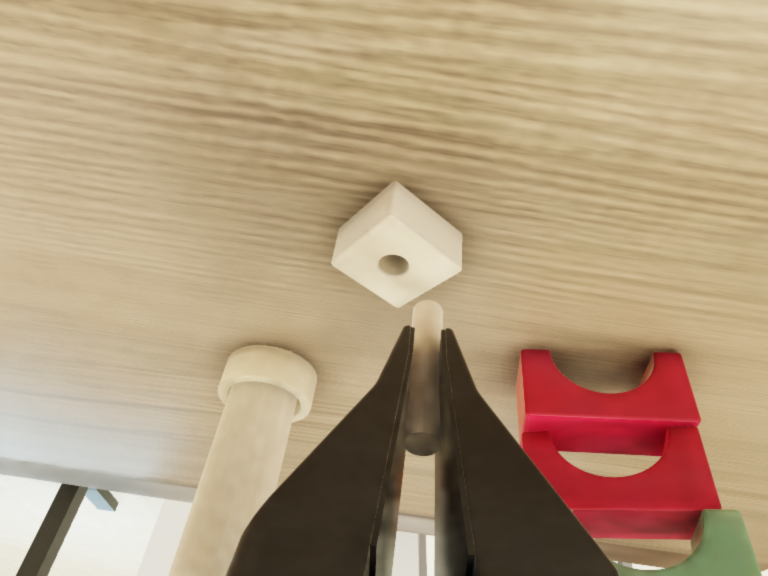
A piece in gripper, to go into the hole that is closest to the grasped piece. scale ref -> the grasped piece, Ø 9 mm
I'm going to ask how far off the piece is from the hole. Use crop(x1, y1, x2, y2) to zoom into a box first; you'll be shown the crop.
crop(310, 210, 530, 430)
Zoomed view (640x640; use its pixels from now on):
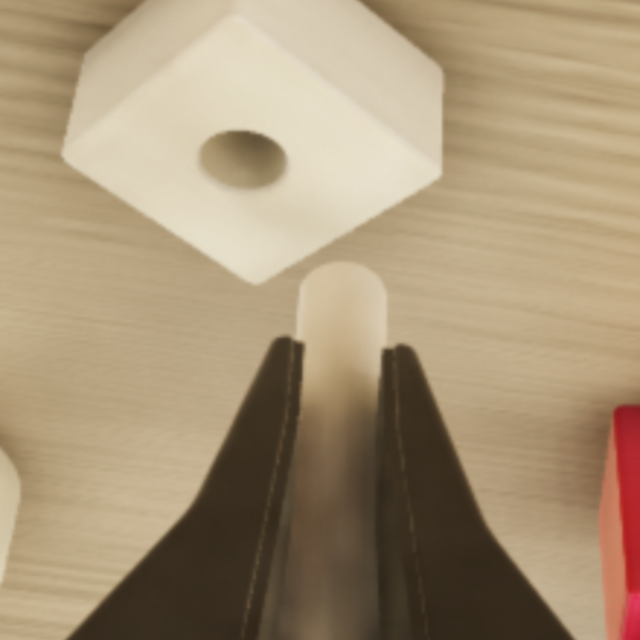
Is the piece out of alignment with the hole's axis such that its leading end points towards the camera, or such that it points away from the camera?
away
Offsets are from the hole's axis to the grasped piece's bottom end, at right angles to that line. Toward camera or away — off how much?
7.3 mm away from the camera.
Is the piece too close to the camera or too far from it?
Too far
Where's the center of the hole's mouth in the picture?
[242, 165]
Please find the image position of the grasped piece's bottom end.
[342, 293]
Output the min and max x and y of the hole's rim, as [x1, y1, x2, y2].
[197, 133, 287, 196]
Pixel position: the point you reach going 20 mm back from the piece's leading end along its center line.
[336, 429]
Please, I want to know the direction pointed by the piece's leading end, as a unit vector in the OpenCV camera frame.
[0.09, -0.61, 0.79]
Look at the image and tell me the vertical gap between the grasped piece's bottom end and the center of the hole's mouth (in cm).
1.00
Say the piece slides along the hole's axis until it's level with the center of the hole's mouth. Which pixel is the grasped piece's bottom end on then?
[347, 221]
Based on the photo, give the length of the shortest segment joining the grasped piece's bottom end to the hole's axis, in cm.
1.38
